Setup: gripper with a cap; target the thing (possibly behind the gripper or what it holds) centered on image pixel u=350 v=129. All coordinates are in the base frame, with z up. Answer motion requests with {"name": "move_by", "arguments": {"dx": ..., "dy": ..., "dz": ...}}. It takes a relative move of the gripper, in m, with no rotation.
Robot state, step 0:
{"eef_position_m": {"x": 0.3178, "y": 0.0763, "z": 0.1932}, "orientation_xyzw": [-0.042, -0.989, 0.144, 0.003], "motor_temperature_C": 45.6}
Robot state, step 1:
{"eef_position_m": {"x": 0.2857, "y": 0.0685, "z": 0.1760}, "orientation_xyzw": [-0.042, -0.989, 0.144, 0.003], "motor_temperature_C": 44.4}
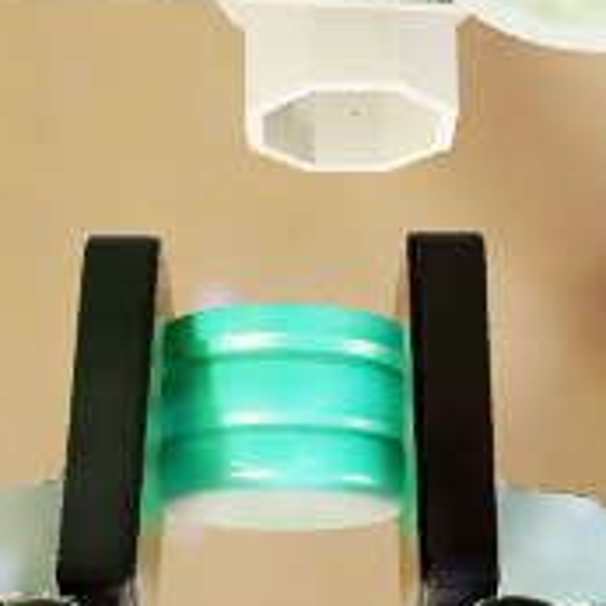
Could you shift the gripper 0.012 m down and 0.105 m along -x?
{"name": "move_by", "arguments": {"dx": -0.1050, "dy": 0.0000, "dz": -0.0120}}
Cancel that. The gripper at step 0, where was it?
{"x": 0.3178, "y": 0.0763, "z": 0.1932}
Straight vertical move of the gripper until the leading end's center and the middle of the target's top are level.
{"name": "move_by", "arguments": {"dx": 0.0000, "dy": 0.0000, "dz": -0.0166}}
